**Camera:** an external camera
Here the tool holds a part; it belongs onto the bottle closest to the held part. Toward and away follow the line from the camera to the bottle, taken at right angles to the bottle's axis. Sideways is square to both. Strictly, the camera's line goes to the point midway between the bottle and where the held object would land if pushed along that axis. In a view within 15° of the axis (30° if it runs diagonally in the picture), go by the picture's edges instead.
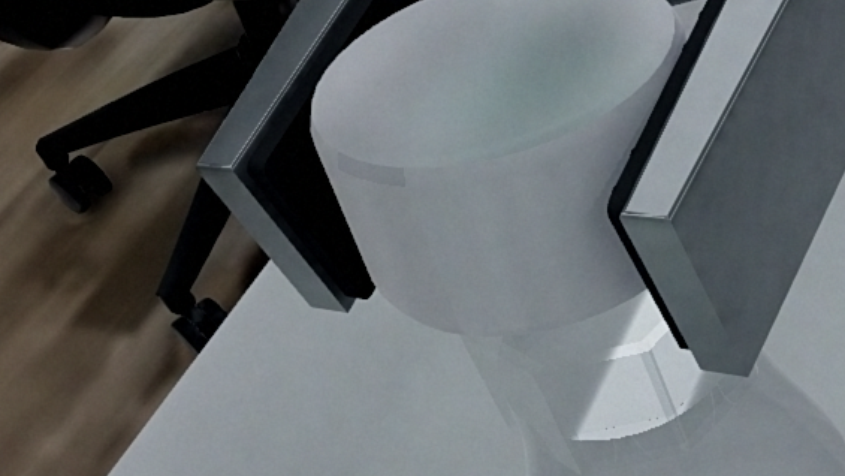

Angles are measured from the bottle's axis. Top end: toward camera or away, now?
away
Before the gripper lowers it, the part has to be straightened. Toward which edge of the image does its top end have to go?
Left
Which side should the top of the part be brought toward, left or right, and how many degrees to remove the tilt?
Left, 4.8°
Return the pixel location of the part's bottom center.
(548, 226)
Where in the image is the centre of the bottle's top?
(590, 261)
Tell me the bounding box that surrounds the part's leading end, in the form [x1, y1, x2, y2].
[378, 126, 719, 345]
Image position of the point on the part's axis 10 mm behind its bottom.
(519, 138)
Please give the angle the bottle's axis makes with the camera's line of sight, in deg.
47.9
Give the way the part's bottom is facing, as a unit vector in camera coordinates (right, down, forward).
[0.19, 0.79, 0.58]
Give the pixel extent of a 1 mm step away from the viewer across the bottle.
6.9
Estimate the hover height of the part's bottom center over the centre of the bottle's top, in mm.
6
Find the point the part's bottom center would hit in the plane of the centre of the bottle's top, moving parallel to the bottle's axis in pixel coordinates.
(569, 272)
